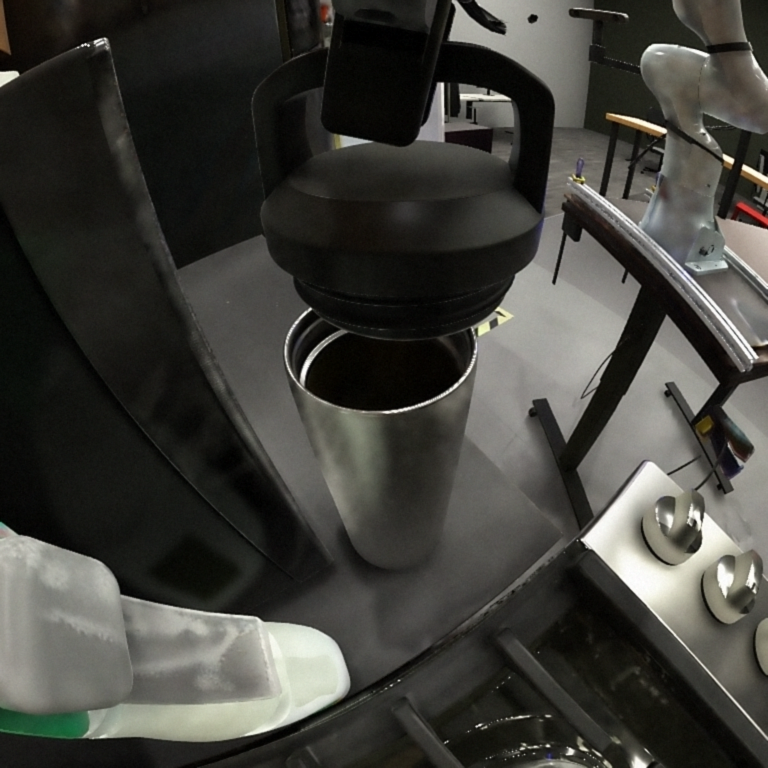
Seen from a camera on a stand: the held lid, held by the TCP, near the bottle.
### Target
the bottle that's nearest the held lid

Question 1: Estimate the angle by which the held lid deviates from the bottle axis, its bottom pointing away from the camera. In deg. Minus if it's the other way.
1
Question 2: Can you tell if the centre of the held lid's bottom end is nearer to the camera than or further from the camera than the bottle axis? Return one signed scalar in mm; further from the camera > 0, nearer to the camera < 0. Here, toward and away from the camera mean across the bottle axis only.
-7.2
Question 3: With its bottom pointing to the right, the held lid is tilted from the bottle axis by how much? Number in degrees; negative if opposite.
-1
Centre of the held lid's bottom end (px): (403, 276)
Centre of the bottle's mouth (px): (379, 336)
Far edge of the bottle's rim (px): (379, 285)
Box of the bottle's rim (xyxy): [287, 285, 472, 410]
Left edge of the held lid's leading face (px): (304, 282)
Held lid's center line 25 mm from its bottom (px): (402, 201)
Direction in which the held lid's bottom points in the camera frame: [0.04, 0.65, 0.76]
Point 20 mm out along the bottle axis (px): (376, 292)
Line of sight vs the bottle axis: 49 degrees
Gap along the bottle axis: 30.3 mm
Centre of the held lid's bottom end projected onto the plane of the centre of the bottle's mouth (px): (405, 348)
